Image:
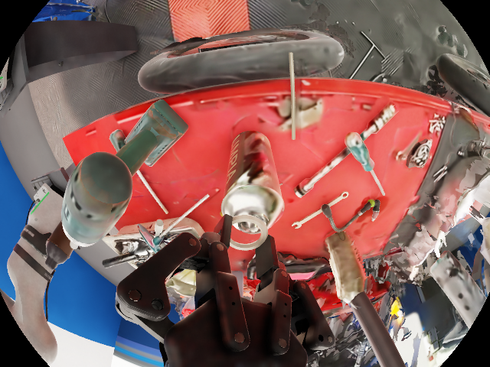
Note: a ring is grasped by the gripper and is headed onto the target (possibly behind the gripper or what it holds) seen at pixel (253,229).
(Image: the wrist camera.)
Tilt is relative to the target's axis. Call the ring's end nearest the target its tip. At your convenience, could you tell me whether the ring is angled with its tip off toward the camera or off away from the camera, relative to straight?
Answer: Away

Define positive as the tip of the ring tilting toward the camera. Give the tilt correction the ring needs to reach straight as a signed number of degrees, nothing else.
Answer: 11

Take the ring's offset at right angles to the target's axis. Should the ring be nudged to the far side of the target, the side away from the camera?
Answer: Yes

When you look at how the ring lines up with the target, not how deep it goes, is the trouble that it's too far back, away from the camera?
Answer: No

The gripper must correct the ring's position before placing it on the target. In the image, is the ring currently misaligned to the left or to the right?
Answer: To the left

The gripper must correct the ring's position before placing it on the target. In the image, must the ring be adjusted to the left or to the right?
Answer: To the right

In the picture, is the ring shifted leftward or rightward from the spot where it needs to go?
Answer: It's shifted leftward.
